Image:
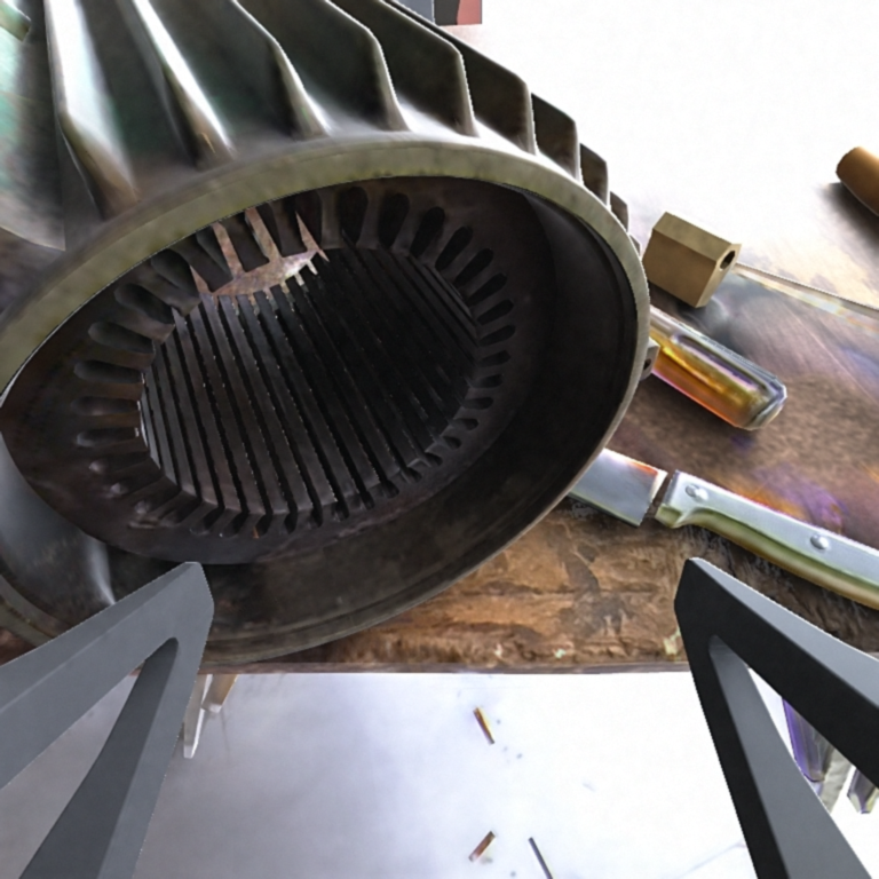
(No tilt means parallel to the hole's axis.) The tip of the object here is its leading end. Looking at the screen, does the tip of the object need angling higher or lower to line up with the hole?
Higher
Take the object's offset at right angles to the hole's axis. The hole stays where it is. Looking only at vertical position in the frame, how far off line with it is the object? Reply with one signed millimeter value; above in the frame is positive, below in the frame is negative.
-1.3 mm
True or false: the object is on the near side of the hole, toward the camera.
False
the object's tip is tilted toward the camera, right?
yes
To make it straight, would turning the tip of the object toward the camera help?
No
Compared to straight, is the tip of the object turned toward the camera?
Yes
